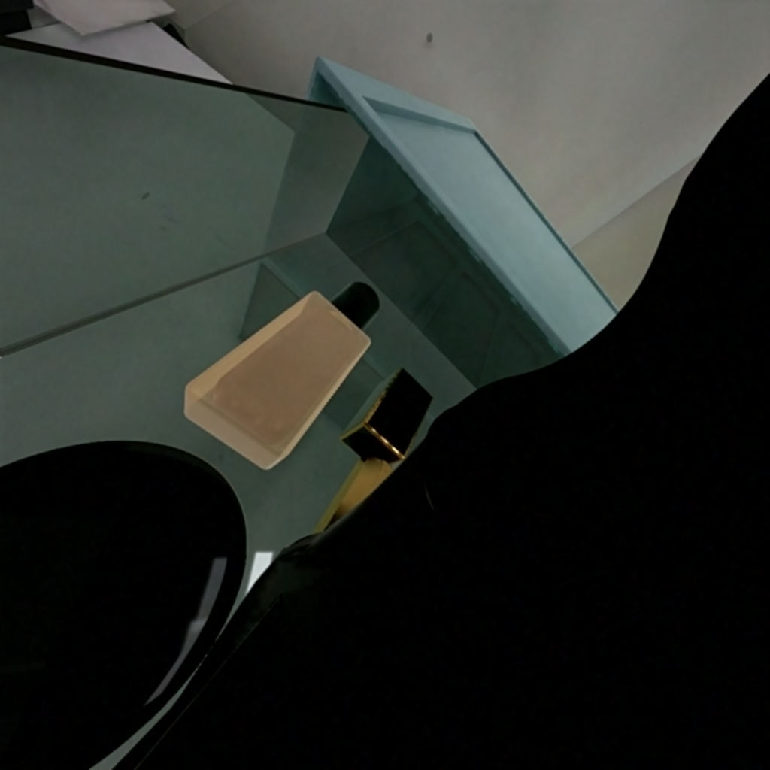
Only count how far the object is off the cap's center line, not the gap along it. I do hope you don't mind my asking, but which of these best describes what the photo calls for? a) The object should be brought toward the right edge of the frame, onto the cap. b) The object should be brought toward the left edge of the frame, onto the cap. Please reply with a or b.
b

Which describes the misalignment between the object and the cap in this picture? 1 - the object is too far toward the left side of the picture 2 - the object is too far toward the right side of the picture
2

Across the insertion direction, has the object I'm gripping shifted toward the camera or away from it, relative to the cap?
It has shifted away from the camera.

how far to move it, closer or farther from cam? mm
closer, 3.1 mm

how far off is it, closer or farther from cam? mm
farther, 3.1 mm
